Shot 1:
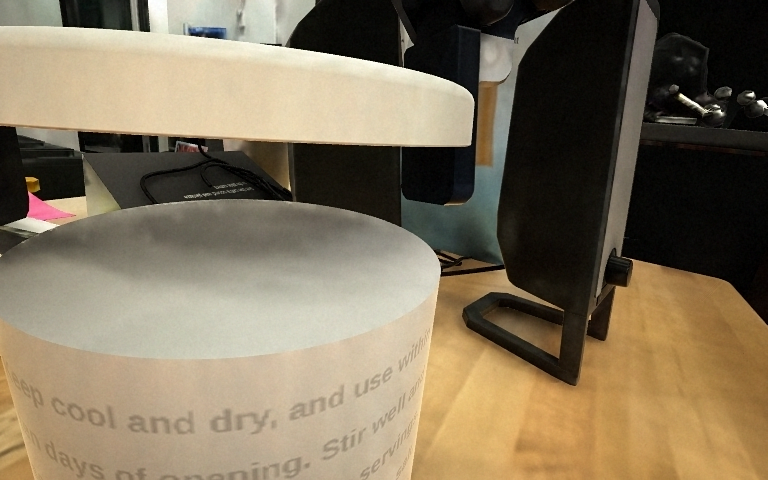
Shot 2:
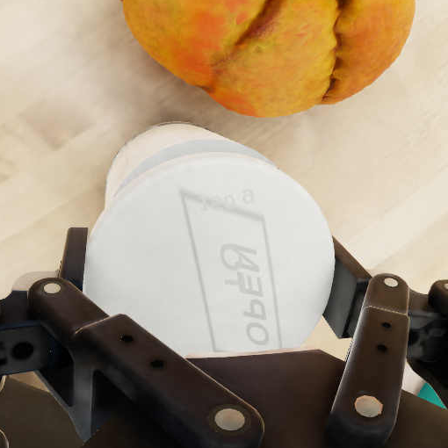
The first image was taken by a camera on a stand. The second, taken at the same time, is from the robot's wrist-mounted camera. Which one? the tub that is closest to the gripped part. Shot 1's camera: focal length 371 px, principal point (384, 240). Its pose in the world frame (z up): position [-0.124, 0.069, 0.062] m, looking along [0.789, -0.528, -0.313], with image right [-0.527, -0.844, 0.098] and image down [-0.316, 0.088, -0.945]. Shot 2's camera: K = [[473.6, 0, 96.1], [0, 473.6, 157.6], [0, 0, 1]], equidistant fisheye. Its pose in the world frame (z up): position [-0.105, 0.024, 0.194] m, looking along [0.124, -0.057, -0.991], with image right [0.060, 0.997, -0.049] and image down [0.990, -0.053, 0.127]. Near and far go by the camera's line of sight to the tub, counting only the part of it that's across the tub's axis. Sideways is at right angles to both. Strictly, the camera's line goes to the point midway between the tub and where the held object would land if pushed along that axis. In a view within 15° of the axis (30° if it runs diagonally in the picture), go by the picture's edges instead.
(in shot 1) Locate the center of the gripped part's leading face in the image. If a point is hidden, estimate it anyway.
(260, 132)
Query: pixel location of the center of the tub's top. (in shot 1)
(253, 242)
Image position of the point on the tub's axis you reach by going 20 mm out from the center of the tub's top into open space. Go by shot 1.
(252, 137)
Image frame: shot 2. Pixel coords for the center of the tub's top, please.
(206, 243)
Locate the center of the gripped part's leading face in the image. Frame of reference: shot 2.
(209, 276)
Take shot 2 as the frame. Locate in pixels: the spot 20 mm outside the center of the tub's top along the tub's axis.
(217, 262)
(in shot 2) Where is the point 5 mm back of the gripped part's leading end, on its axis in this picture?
(212, 283)
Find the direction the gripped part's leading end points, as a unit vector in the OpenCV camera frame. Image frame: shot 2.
[0.03, -0.17, 0.98]
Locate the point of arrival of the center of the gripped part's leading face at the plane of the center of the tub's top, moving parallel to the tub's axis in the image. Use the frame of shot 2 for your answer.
(199, 255)
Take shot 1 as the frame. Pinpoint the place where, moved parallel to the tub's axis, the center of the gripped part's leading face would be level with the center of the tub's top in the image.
(260, 234)
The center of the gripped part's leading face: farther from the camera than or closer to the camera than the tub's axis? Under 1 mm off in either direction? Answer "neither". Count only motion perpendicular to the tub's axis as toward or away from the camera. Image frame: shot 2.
Farther
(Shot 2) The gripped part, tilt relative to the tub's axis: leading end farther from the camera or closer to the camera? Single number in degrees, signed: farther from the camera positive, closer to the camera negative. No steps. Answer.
-2.8
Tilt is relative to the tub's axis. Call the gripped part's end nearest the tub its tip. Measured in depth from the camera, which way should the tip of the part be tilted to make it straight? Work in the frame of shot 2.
Away from the camera
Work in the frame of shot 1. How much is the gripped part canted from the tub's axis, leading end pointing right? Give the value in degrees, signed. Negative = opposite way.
1.5
